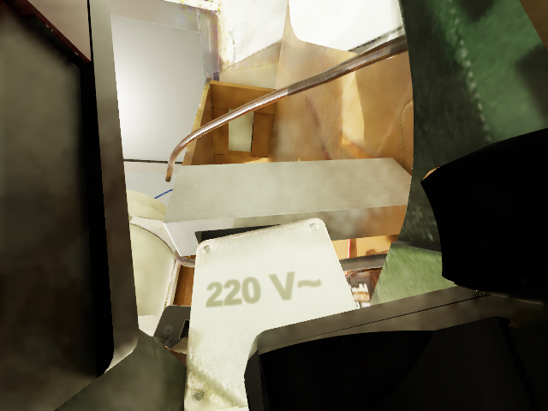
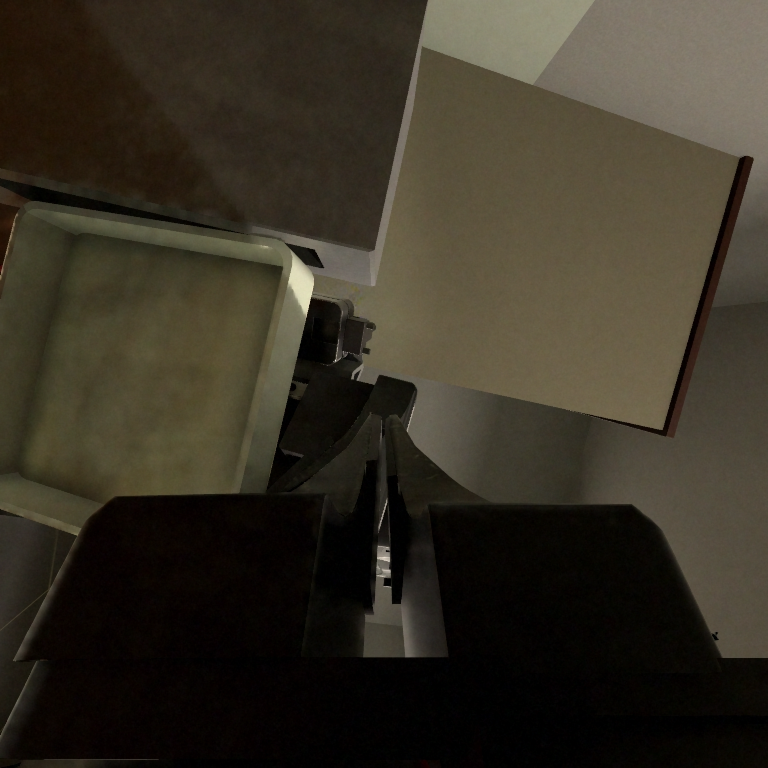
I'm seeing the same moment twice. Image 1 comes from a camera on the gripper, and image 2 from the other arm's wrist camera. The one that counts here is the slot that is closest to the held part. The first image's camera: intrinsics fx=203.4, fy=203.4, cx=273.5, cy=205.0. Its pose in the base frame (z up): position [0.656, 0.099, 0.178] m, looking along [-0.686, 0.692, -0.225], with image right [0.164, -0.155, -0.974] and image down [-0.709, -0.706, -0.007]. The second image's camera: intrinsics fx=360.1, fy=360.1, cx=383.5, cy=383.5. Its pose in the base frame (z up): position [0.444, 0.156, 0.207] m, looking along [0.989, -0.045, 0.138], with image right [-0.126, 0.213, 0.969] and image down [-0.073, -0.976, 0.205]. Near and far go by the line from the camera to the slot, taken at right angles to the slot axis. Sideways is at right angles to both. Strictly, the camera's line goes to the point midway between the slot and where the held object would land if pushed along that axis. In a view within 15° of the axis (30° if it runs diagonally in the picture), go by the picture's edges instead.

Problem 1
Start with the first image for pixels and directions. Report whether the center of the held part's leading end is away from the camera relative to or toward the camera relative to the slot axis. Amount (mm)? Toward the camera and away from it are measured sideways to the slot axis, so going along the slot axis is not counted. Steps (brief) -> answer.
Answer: The first image: leading end at [261, 234], slot at [261, 234]
The second image: leading end at [171, 233], slot at [166, 225]
Let g be the gap along the axis, d the offset away from the first image's camera, and s the offset to the right in the first image
s ≈ -0.4 mm
In the first image it looks 0.1 mm out along the axis: 0.8 g + 0.59 d = 0.1
In the second image it looks 1.6 mm out along the axis: 0.98 g - 0.16 d + 0.13 s = 1.6
Solving: g = 1.4 mm, d = -1.7 mm
So: Toward, 1.7 mm
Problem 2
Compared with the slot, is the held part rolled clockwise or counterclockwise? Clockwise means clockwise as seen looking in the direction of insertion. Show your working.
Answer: Across its leading end, its midline runs from [204, 246] to [318, 222]
Matched to the slot, that would run from [200, 240] to [316, 229]
So it's rolled about 11° counterclockwise
So: Counterclockwise
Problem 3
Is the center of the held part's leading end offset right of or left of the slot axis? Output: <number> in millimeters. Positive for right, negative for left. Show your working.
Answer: Leading end at [261, 234], slot at [261, 234]
Gap along the axis ≈ 1.4 mm
Pushed straight in, it lands at [261, 232]
Its miss has a component of 0.6 px left
Scale that way ≈ 1.51 px/mm
Offset = 0.6 / 1.51 = 0.4 mm
So: -0.4
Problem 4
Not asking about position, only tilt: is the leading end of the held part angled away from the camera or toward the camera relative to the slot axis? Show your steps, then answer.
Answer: Leading end at [261, 234]
50 mm back along its center line: [273, 318]
If it were straight, that would be at [272, 317]
The difference has a component of 2.1 px away from the camera
At about 0.61 px/mm, that's 2.1 / 0.61 = 3.4 mm
Its tail end leans asin(3.4 / 50) = 4° that way, so its leading end points toward the camera
So: Toward
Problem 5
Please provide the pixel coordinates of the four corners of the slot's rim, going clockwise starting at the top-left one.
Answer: [194, 231], [323, 220], [318, 236], [199, 248]
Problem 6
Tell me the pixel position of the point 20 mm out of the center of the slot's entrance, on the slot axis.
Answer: [265, 261]
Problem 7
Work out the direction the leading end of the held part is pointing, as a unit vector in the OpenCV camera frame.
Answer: [-0.16, -0.75, 0.64]
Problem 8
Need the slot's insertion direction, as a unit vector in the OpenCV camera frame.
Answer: [-0.15, -0.71, 0.69]
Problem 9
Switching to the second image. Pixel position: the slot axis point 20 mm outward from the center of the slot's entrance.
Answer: [152, 300]
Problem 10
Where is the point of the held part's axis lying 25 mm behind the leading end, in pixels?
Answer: [149, 323]
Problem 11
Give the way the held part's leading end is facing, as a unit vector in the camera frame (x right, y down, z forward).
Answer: [0.22, -0.98, 0.02]
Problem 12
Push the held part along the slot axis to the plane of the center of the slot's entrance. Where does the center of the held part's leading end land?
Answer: [171, 228]
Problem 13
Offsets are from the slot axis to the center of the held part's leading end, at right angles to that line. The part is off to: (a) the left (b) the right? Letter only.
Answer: b
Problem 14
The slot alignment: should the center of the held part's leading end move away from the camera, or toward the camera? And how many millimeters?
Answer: Toward, 1.1 mm
